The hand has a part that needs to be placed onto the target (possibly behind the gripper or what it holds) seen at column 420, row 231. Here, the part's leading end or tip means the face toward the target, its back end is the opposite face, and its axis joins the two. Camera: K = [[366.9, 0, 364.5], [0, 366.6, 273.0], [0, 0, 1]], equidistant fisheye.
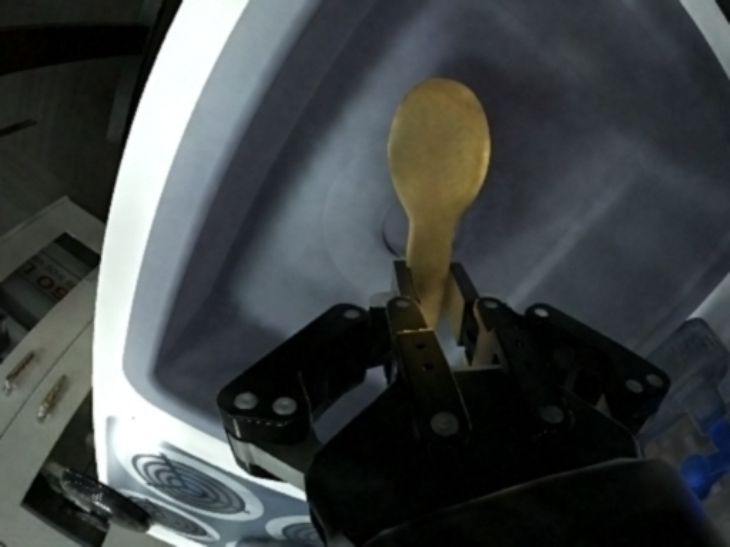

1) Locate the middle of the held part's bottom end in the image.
(424,261)

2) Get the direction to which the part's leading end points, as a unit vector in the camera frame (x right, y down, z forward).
[0.05, -0.49, 0.87]

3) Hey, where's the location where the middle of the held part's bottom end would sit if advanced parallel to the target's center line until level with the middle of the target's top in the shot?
(421,244)

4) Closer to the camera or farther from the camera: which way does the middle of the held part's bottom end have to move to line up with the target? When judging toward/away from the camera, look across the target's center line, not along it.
Closer

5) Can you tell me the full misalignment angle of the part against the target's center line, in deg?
2
